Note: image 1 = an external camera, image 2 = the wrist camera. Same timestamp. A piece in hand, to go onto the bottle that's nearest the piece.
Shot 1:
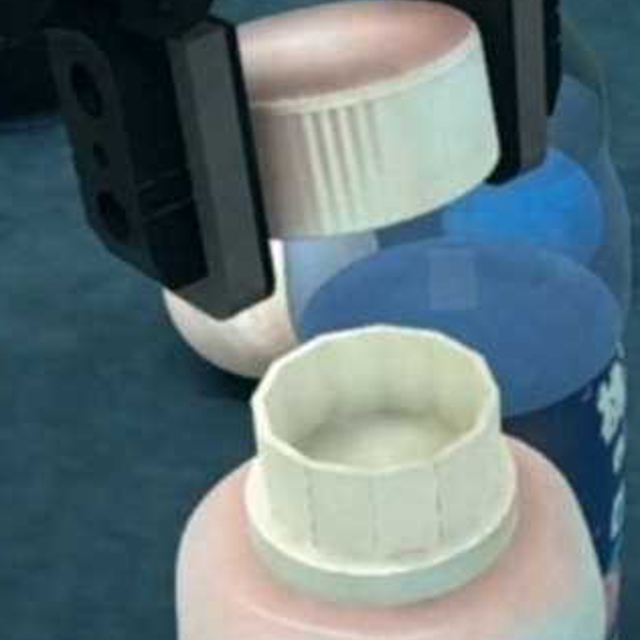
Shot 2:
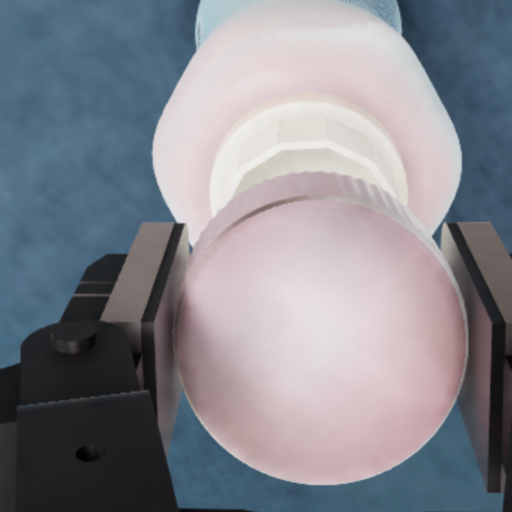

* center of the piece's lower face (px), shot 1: (346, 176)
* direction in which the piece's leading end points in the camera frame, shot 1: [0.13, 0.89, 0.44]
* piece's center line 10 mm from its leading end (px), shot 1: (331, 103)
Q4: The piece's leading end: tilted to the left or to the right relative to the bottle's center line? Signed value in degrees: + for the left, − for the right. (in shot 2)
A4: 1
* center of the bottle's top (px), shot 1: (375, 395)
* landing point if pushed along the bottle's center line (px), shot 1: (363, 385)
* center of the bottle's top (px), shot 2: (309, 228)
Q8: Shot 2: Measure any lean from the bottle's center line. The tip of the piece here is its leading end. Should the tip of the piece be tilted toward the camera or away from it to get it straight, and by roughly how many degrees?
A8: Toward the camera, 11°
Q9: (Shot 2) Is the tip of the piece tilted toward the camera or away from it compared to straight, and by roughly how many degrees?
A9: Away from the camera, 11°
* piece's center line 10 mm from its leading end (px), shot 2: (317, 324)
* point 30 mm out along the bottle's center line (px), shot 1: (361, 212)
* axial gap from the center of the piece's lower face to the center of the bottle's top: 34.1 mm
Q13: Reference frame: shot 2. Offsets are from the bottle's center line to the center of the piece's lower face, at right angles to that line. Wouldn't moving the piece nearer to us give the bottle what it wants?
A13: No
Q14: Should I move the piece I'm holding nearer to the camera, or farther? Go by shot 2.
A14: I should move it farther.
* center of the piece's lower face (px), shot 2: (314, 303)
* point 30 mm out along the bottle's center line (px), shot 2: (312, 308)
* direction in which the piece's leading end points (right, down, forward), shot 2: [0.05, -0.05, 1.00]
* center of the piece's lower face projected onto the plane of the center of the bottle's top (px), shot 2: (311, 213)
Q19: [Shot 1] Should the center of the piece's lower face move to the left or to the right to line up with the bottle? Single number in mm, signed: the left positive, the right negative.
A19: -1.5
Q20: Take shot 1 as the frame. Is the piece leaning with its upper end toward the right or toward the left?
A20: Its upper end is leaning toward the left.
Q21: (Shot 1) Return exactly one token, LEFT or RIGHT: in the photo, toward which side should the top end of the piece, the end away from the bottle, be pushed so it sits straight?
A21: RIGHT
